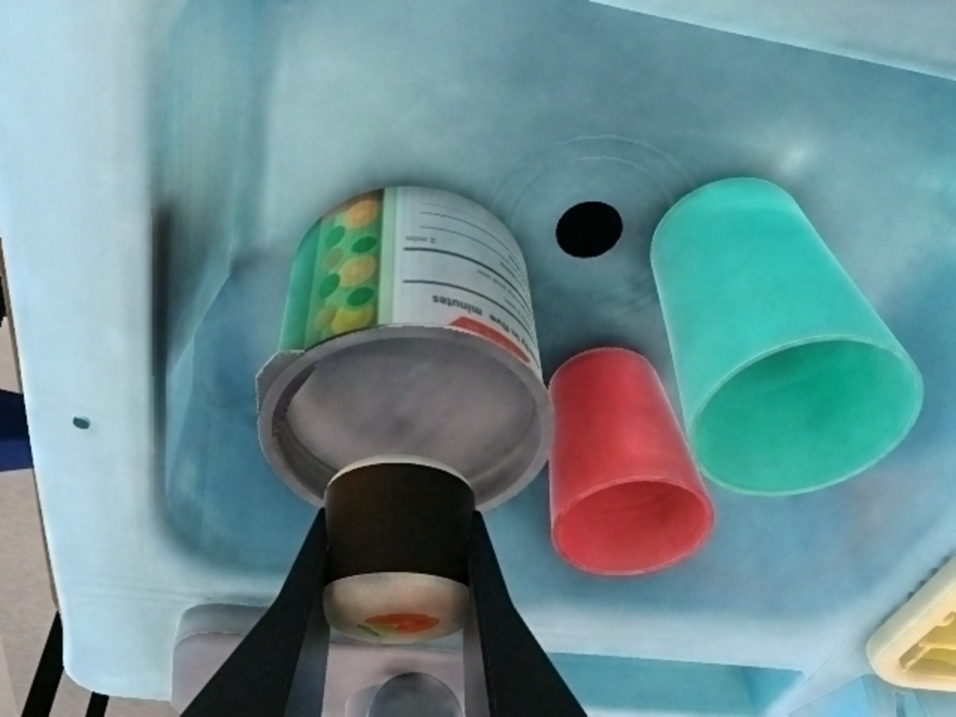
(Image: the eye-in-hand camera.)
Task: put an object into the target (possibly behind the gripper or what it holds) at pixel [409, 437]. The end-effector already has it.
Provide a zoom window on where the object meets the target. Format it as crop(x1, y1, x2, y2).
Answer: crop(40, 157, 600, 717)
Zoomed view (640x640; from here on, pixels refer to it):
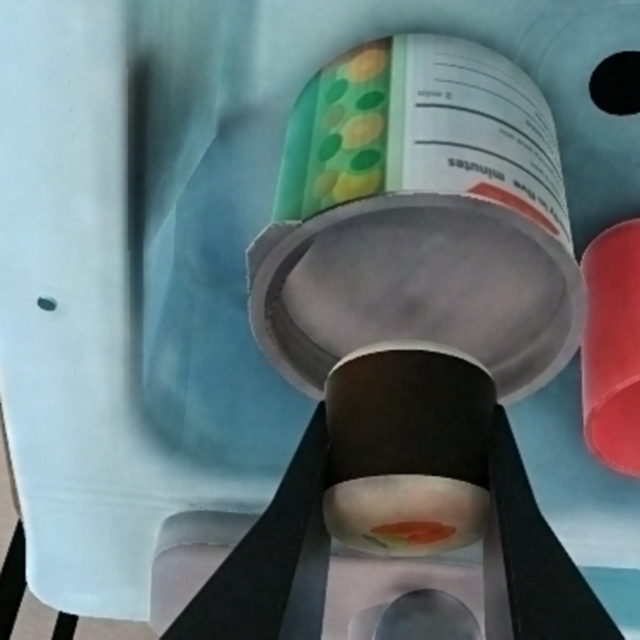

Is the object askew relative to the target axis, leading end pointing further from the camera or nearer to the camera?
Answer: Nearer

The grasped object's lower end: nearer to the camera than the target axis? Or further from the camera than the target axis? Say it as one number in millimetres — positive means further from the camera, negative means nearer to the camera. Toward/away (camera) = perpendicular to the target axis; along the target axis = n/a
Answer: +4.5

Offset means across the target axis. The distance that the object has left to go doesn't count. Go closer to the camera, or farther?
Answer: Closer.
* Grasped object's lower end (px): [411, 370]
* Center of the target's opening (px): [421, 320]
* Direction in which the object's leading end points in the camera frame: [-0.03, -0.84, 0.54]
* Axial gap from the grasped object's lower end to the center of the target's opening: 9.0 mm
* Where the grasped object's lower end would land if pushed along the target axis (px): [412, 335]
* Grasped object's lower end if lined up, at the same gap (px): [421, 355]
